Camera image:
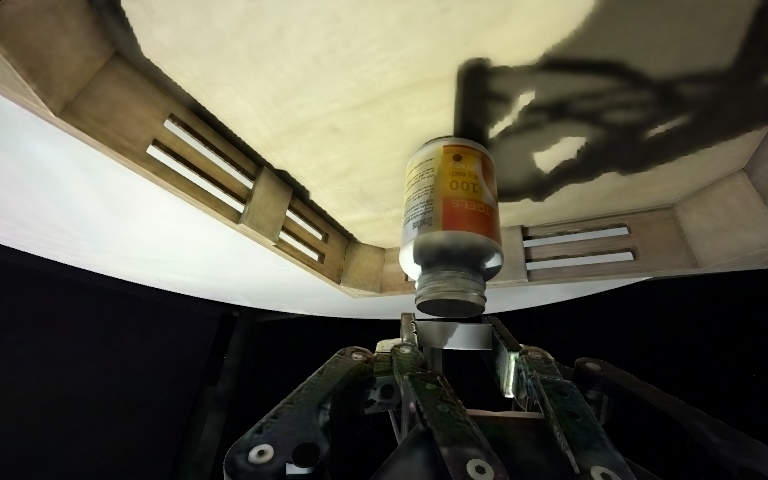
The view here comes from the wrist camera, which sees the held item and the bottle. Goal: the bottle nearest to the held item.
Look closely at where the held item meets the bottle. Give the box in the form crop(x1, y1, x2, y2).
crop(360, 220, 500, 360)
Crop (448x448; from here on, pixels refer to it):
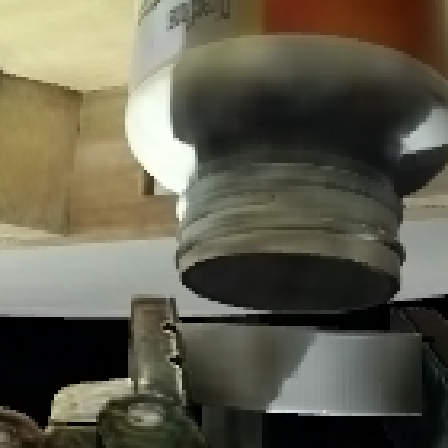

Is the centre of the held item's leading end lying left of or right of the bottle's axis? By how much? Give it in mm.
0 mm

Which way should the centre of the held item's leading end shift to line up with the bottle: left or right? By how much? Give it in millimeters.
0 mm

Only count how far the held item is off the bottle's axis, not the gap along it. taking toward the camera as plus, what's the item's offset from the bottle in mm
-3 mm

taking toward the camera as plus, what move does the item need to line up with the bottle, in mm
+3 mm

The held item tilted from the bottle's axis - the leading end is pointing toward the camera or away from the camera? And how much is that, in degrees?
toward, 13°

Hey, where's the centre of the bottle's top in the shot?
(287, 285)

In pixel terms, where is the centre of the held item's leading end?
(290, 328)

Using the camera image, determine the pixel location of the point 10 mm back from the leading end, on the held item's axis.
(290, 394)

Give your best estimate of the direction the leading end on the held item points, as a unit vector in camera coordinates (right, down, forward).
[0.04, -0.96, 0.27]

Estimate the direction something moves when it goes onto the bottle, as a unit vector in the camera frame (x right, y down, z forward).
[0.10, -0.87, 0.47]

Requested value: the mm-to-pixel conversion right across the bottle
6.4

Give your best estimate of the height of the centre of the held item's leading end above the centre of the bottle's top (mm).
6 mm

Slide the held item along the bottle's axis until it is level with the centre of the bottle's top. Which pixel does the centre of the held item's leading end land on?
(289, 291)

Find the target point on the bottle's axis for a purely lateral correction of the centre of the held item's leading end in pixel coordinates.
(288, 323)
